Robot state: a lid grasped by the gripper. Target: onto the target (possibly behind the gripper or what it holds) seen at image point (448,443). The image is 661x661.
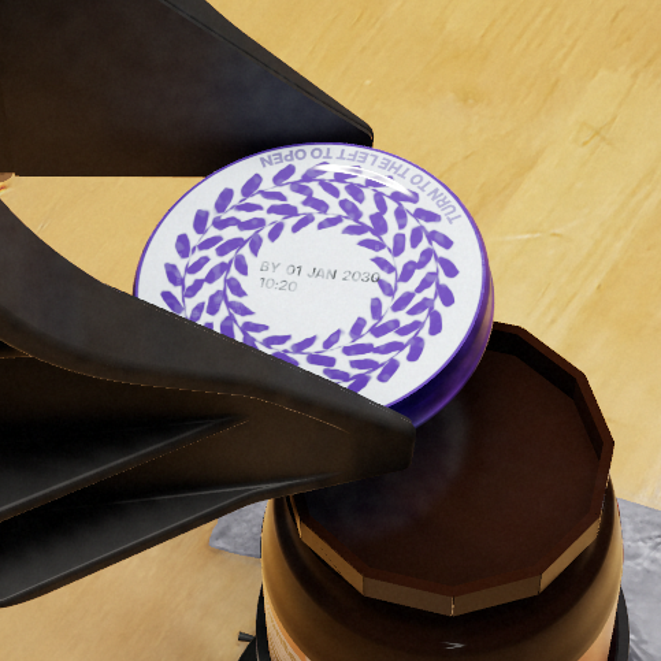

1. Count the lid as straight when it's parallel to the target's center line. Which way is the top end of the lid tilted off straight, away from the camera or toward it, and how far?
Toward the camera, 2 degrees
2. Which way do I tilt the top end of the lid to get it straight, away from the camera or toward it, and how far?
Away from the camera, 2 degrees
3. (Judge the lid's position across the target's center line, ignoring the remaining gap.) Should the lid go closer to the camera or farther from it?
Closer
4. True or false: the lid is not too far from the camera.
False
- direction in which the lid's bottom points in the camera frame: [0.07, 0.65, 0.76]
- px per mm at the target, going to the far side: 4.7
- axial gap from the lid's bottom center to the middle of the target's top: 11.6 mm
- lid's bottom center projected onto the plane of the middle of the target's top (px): (316, 342)
